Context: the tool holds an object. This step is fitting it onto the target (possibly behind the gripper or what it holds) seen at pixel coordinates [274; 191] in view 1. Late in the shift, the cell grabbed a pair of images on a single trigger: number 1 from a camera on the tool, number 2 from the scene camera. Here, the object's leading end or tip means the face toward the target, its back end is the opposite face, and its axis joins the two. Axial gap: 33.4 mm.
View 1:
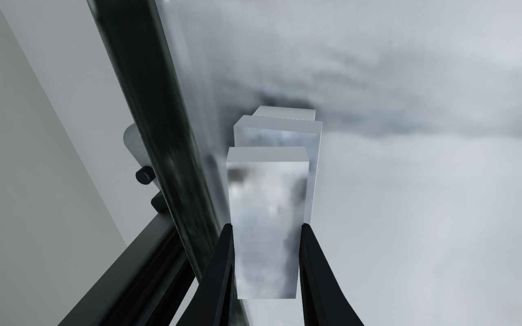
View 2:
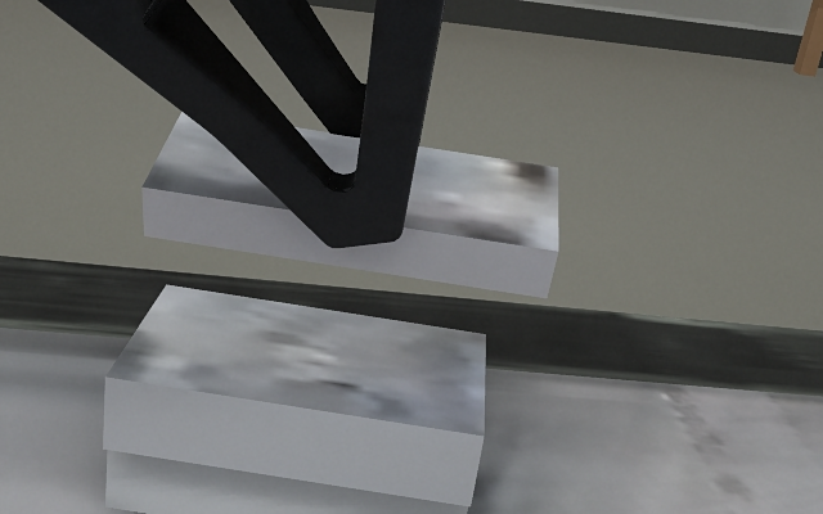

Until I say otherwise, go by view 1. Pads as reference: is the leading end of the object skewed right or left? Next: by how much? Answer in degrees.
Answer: 0 degrees

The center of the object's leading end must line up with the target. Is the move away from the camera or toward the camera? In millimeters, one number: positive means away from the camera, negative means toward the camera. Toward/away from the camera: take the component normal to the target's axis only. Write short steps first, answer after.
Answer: View 1: leading end at (266, 223), target at (274, 191)
View 2: leading end at (355, 223), target at (311, 353)
Let g be the gap along the axis, d the offset away from view 1's camera, and s the offset to the right in view 1
s ≈ 1.9 mm
In view 1 it looks 15.1 mm out along the axis: 0.62 g + 0.79 d - 0.01 s = 15.1
In view 2 it looks 27.2 mm out along the axis: 0.88 g + 0.17 d - 0.45 s = 27.2
Solving: g = 33.2 mm, d = -6.9 mm
So: 6.9

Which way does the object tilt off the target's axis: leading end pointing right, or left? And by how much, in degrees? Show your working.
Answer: Leading end at (266, 223)
10 mm back along its center line: (267, 239)
If it were straight, that would be at (261, 239)
The difference has a component of 5.8 px right
At about 2.35 px/mm, that's 5.8 / 2.35 = 2.5 mm
Its back end leans asin(2.5 / 10) = 14° that way, so its leading end points left
So: left, 14 degrees

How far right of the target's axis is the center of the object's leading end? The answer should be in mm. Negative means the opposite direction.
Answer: 1.9

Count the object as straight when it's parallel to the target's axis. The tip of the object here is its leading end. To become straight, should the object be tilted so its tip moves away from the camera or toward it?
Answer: It should be tilted so its tip moves toward the camera.

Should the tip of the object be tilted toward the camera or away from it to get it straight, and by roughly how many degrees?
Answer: Toward the camera, 4°

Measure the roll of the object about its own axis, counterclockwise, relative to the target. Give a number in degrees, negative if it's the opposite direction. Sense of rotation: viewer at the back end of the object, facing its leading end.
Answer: 0
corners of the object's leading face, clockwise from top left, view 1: (229, 146), (304, 146), (293, 278), (239, 278)
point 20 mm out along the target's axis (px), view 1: (265, 213)
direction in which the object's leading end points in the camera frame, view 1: [0.00, -0.51, 0.86]
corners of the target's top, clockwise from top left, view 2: (165, 283), (487, 333), (485, 437), (102, 377)
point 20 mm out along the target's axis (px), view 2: (321, 271)
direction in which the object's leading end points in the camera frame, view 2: [-0.11, 0.78, 0.61]
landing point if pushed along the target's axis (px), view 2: (337, 366)
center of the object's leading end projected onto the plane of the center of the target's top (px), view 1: (280, 183)

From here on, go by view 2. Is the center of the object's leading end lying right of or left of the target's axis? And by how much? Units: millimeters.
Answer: right, 6.0 mm
